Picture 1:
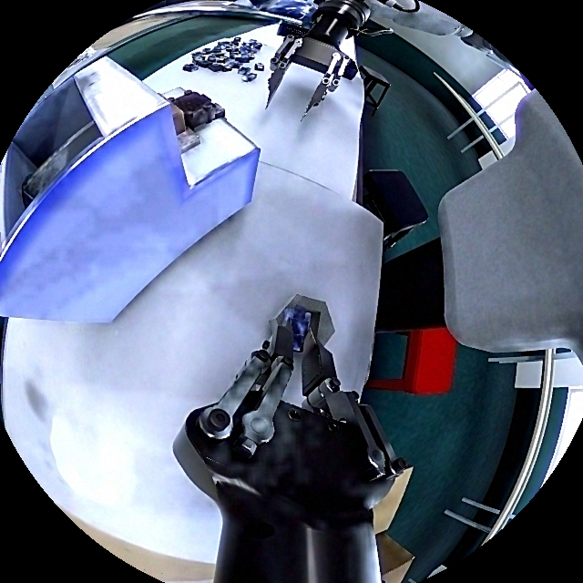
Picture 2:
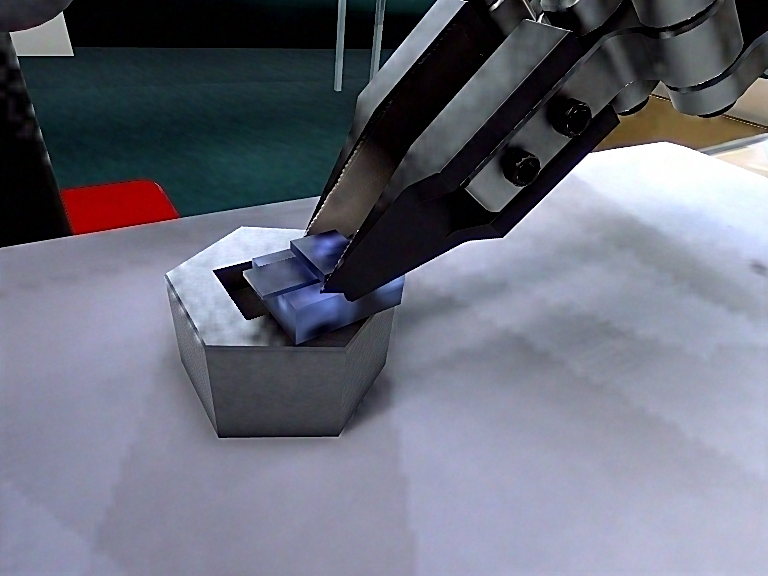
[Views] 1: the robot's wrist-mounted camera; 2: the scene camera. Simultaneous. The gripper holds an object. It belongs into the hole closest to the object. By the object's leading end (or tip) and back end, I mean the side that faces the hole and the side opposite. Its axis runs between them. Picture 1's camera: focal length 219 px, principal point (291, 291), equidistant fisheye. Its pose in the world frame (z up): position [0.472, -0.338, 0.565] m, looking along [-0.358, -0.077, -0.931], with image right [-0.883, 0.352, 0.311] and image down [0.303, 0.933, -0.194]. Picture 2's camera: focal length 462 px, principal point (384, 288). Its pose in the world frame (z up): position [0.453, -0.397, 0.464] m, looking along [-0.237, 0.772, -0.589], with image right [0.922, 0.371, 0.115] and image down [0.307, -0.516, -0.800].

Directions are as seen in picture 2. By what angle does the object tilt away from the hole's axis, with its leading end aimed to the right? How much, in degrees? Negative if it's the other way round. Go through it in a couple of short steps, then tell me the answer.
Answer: Leading end at (328, 298)
10 mm back along its center line: (329, 260)
If it were straight, that would be at (330, 260)
The difference has a component of 0.5 px to the left
At about 4.83 px/mm, that's 0.5 / 4.83 = 0.1 mm
Its back end leans asin(0.1 / 10) = 1° that way, so its leading end points to the right
Final answer: 1
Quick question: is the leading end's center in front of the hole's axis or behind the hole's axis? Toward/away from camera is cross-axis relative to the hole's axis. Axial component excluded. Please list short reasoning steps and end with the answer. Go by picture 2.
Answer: Picture 2: leading end at (328, 298), hole at (285, 277)
Picture 1: leading end at (293, 328), hole at (307, 325)
Let g be the gap along the axis, d the offset away from picture 2's camera, and s the offset to the right in picture 2
s ≈ 9.6 mm
In picture 2 it looks -4.6 mm out along the axis: 0.81 g + 0.58 d - 0.03 s = -4.6
In picture 1 it looks 0.8 mm across the axis (down is positive): 0.73 d + 0.68 s = 0.8
Solving: g = 0.3 mm, d = -7.8 mm
Final answer: in front
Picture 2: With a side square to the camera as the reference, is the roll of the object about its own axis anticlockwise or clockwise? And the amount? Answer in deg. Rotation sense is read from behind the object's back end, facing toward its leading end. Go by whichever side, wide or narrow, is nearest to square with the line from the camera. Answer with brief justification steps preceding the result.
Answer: Across its leading end, its midline runs from (273, 317) to (375, 282)
Square to the camera, that would run from (268, 296) to (386, 300)
So it's rolled about 32° anticlockwise
Final answer: 32° anticlockwise
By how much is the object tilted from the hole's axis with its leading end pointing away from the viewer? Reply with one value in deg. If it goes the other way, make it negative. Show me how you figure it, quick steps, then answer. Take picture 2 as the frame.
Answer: Leading end at (328, 298)
10 mm back along its center line: (329, 260)
If it were straight, that would be at (330, 260)
The difference has a component of 0.0 px away from the viewer
At about 2.66 px/mm, that's 0.0 / 2.66 = 0.0 mm
Its back end leans asin(0.0 / 10) = 0° that way
Final answer: 0
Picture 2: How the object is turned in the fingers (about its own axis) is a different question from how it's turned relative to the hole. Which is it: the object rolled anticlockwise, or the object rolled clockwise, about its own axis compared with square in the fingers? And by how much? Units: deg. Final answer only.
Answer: 17° anticlockwise
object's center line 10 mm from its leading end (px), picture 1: (297, 327)
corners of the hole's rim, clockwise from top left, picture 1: (298, 306), (320, 311), (315, 343), (293, 339)
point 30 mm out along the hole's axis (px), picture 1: (323, 322)
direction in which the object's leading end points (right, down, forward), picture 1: [-0.32, 0.20, 0.93]
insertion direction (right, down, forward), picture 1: [-0.31, 0.19, 0.93]
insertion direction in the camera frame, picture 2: [-0.12, 0.80, 0.59]
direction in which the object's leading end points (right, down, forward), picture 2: [-0.10, 0.80, 0.59]
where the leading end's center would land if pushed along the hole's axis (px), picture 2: (328, 299)
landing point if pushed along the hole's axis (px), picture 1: (293, 328)
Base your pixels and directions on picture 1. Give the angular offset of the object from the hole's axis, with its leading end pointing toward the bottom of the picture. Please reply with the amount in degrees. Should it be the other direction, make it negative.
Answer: 0
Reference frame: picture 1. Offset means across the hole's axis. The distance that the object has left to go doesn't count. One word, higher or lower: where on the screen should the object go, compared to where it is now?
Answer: higher
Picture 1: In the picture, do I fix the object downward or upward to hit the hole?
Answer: Fix it upward in the picture.
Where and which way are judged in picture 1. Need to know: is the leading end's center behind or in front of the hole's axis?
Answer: in front
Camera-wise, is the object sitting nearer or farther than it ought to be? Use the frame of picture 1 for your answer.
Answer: nearer
